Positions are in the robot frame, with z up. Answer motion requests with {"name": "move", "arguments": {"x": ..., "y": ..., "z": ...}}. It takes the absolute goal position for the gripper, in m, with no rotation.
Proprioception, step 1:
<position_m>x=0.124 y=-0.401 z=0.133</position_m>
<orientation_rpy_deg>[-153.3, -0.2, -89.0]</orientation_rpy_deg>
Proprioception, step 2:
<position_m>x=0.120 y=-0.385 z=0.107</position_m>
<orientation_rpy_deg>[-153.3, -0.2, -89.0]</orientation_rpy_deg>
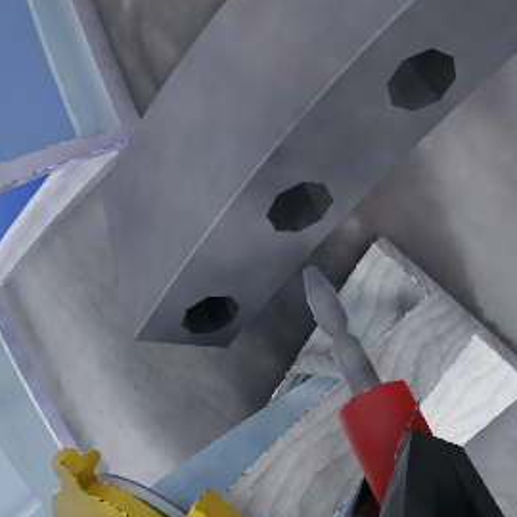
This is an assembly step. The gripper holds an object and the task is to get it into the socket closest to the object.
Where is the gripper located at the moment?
x=0.120 y=-0.385 z=0.107

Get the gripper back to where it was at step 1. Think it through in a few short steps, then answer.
Now at x=0.120 y=-0.385 z=0.107
Move by x=0.004 y=-0.016 z=0.026
x: 0.120 + 0.004 = 0.124
y: -0.385 - 0.016 = -0.401
z: 0.107 + 0.026 = 0.133
Answer: {"name": "move", "arguments": {"x": 0.124, "y": -0.401, "z": 0.133}}

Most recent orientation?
[-153.3, -0.2, -89.0]
